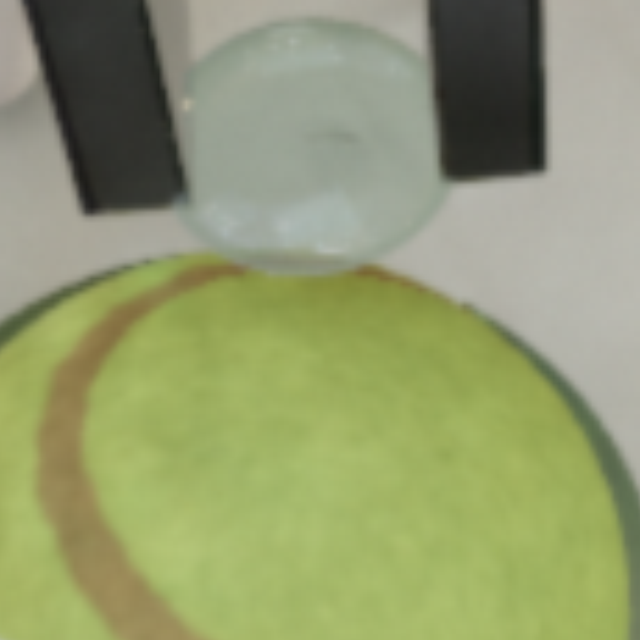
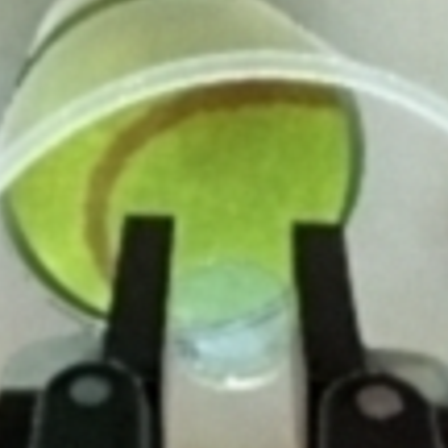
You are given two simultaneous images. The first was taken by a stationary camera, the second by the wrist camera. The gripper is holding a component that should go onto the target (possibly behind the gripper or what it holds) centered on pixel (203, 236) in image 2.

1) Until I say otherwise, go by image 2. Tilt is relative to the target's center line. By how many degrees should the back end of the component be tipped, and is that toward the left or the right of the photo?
10.2°, toward the right.
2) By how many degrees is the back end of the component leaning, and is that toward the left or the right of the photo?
10.2°, toward the left.
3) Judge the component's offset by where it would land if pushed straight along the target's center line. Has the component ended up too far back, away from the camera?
No
